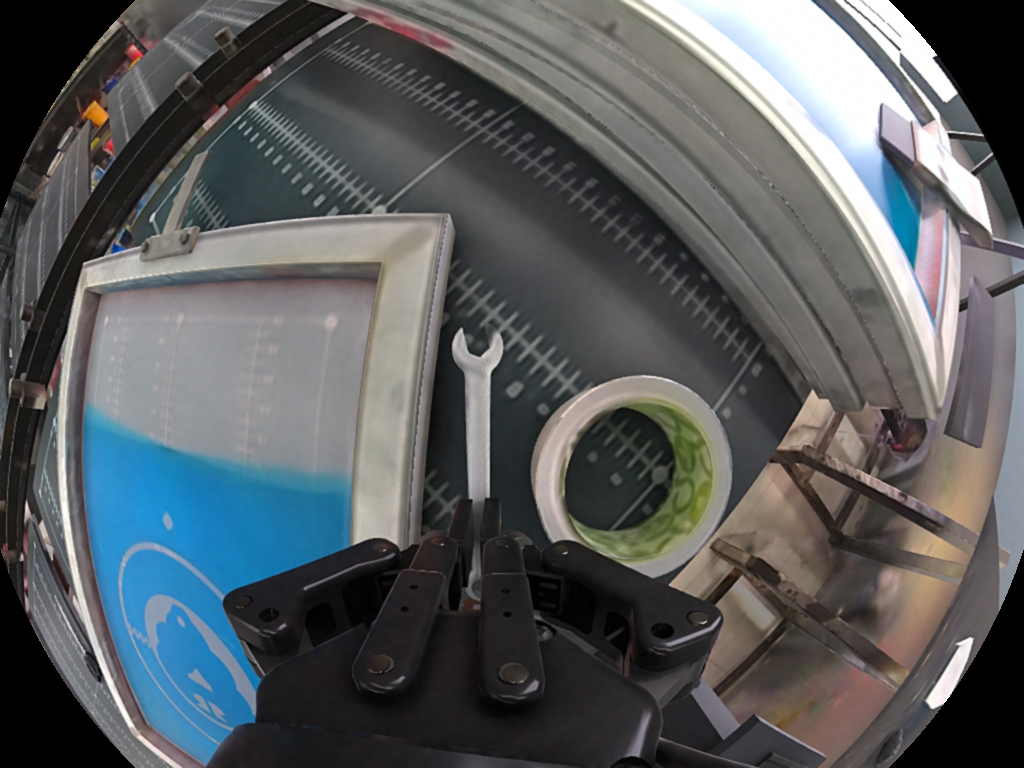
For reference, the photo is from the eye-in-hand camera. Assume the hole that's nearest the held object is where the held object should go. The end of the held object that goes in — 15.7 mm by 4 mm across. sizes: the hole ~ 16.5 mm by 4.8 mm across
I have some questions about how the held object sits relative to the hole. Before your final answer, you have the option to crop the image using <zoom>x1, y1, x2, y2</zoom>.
<zoom>380, 490, 580, 690</zoom>
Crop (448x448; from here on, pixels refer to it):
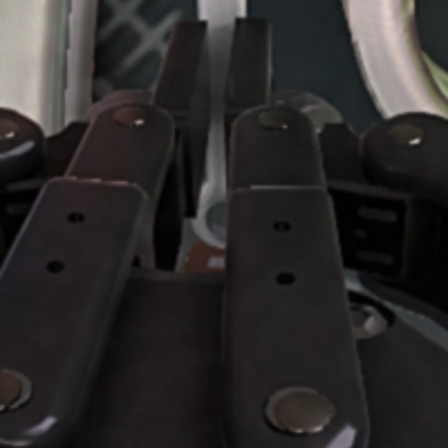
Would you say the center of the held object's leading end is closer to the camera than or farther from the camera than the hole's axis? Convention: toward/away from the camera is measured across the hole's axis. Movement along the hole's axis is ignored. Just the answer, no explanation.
closer
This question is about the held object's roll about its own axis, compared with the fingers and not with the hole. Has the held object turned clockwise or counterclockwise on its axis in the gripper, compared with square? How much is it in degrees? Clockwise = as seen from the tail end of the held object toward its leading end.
counterclockwise, 2°
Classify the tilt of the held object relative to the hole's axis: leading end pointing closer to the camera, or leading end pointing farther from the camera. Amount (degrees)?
farther, 10°
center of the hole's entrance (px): (248,262)
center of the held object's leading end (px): (228,243)
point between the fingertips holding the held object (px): (224,65)
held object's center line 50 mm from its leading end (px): (222,42)
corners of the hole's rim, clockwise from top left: (214,257), (284,258), (283,267), (212,266)
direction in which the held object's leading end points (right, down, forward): [0.00, 1.00, 0.07]
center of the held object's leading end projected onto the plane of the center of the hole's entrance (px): (230,284)
